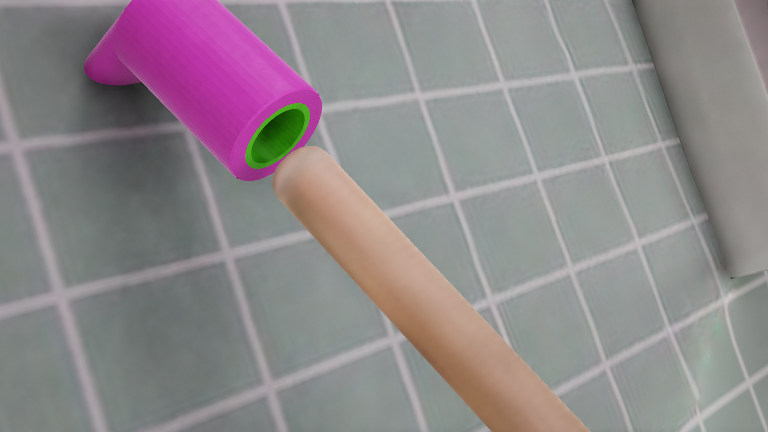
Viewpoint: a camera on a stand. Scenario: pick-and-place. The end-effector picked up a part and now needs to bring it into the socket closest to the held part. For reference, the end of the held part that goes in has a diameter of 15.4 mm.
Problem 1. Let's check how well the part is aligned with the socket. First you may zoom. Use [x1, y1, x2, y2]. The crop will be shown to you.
[170, 50, 430, 310]
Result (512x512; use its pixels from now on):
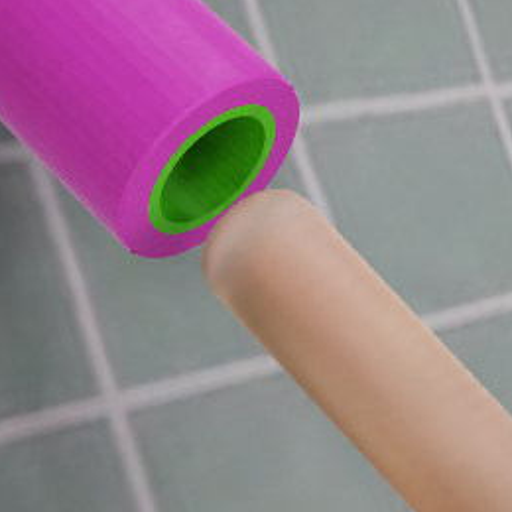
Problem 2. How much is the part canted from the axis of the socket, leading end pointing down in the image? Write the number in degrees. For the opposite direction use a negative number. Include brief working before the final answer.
Leading end at x=237, y=221
30 mm back along its center line: x=408, y=405
If it were straight, that would be at x=412, y=392
The difference has a component of 12.1 px down in the image
At about 8.92 px/mm, that's 12.1 / 8.92 = 1.4 mm
Its rear end leans asin(1.4 / 30) = 3° that way, so its leading end points up in the image
Answer: -3
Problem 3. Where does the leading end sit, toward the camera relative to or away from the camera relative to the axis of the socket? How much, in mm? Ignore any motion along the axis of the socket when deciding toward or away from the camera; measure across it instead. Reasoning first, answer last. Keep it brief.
Leading end at x=237, y=221, socket at x=213, y=170
Gap along the axis ≈ 7.1 mm
Pushed straight in, it lands at x=198, y=183
Its miss has a component of 1.3 px toward the camera
Scale that way ≈ 3.98 px/mm
Offset = 1.3 / 3.98 = 0.3 mm
Answer: 0.3 mm toward
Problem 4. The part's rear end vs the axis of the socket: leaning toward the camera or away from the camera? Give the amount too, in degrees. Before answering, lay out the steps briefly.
If it were straight, the part would be seen about 64° from end-on
It's seen about 70° from end-on
Its rear end leans 70 - 64 = 6° away from the camera, so its leading end points toward the camera
Answer: 6° away
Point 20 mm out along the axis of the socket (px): x=325, y=278
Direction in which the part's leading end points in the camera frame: [-0.67, -0.71, 0.23]
